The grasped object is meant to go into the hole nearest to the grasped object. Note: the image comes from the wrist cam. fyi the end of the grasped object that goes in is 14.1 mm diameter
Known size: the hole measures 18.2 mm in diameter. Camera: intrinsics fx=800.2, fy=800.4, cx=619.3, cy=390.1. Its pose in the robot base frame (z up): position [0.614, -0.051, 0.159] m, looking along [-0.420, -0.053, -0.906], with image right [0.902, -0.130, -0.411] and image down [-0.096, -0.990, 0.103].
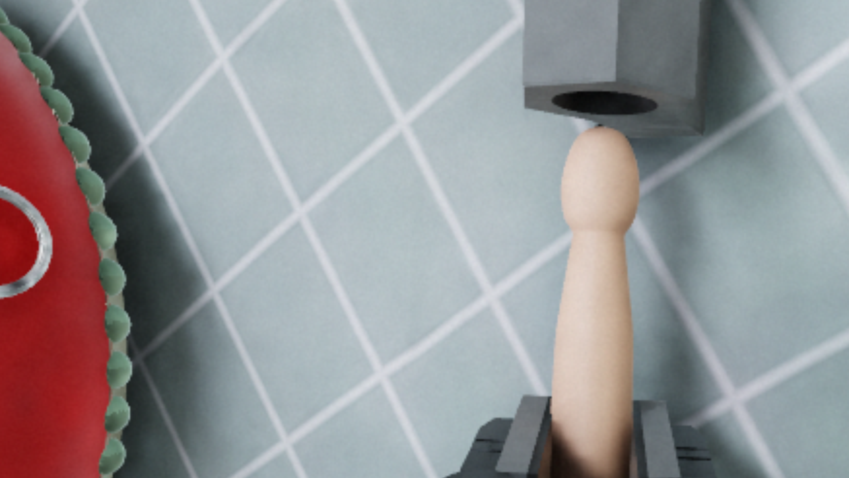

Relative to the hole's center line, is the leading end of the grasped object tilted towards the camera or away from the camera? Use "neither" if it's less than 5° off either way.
neither
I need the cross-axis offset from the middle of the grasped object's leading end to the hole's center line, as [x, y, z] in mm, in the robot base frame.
[1.4, -0.3, 2.7]
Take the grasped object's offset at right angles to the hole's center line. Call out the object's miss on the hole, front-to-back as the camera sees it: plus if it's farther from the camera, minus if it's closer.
+3 mm
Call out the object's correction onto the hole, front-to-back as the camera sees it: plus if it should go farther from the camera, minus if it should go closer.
-3 mm
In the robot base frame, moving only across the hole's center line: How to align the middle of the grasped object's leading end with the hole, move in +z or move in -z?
+z
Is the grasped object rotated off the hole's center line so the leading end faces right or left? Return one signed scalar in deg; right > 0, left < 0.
0
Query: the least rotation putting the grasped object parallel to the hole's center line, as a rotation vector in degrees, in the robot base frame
[0, 0, 0]
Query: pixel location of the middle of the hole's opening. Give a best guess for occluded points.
(604, 103)
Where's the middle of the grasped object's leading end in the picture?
(602, 128)
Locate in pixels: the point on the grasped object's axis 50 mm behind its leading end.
(591, 409)
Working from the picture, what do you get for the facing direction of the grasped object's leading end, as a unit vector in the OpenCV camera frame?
[0.04, -0.99, -0.14]
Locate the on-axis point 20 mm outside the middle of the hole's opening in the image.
(599, 222)
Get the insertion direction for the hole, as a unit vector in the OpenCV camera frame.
[0.04, -0.99, -0.13]
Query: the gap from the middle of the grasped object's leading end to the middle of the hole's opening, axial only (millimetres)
3 mm
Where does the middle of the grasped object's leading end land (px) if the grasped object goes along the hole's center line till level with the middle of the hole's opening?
(603, 107)
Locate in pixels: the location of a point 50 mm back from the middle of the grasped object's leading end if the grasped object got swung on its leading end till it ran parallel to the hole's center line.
(591, 409)
